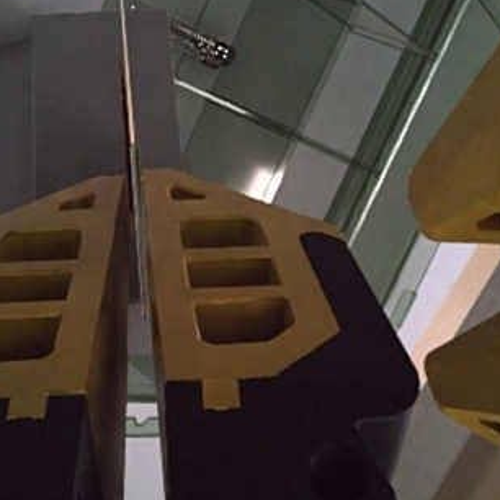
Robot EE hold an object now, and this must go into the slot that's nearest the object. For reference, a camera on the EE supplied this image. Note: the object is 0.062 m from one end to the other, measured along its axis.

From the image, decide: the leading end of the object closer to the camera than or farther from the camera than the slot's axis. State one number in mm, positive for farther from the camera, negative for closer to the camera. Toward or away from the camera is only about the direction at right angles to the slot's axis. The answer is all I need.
-24
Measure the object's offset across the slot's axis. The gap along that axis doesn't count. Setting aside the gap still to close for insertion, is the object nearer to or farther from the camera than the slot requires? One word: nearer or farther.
nearer
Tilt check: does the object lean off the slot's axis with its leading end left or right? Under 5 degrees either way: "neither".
neither
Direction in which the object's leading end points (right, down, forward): [-0.03, 0.46, 0.89]
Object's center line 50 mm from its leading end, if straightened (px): (132, 72)
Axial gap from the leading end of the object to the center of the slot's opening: 2 mm
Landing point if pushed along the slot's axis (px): (139, 230)
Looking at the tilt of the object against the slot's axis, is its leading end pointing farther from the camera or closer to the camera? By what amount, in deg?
0 degrees
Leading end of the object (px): (139, 226)
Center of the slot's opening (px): (130, 127)
